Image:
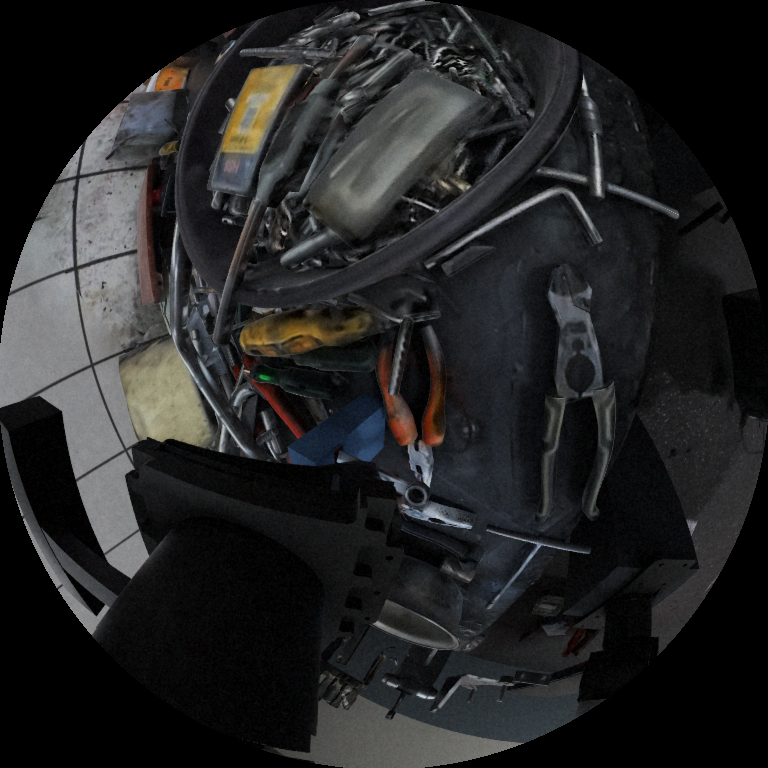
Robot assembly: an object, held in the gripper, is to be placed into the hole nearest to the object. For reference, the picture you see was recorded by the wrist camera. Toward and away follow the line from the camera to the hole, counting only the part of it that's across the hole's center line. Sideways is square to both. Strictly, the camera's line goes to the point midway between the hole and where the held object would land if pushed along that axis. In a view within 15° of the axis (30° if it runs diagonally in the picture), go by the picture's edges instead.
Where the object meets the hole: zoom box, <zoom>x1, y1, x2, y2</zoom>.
<zoom>280, 410, 380, 510</zoom>
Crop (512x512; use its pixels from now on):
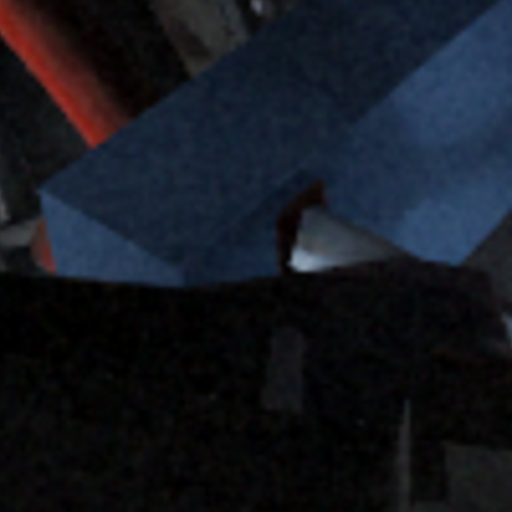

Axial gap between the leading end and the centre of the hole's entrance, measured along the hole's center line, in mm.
2.1 mm

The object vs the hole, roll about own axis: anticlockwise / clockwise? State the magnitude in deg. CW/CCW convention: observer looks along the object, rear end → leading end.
Hard to tell from this view: somewhere between 35° clockwise and 0°. A closer look or another angle would help.

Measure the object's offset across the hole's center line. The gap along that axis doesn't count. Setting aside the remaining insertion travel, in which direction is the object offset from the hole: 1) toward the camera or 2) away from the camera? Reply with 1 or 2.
1

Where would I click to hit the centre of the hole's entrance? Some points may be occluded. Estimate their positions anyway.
(302, 241)

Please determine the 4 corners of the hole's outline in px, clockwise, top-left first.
(278, 219), (321, 182), (325, 261), (284, 299)

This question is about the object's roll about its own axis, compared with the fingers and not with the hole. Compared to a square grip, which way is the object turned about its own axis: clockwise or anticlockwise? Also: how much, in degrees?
Unclear from this view: somewhere between 29° clockwise and 7° anticlockwise. I'd look again from closer, or from another side.

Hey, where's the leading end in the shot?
(303, 234)

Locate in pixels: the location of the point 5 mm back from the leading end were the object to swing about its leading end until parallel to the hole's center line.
(333, 249)

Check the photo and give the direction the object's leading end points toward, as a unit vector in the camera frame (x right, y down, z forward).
[-0.88, -0.33, 0.35]

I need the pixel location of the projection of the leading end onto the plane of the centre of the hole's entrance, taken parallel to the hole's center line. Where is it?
(291, 228)

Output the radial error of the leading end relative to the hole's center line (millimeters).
4.7 mm
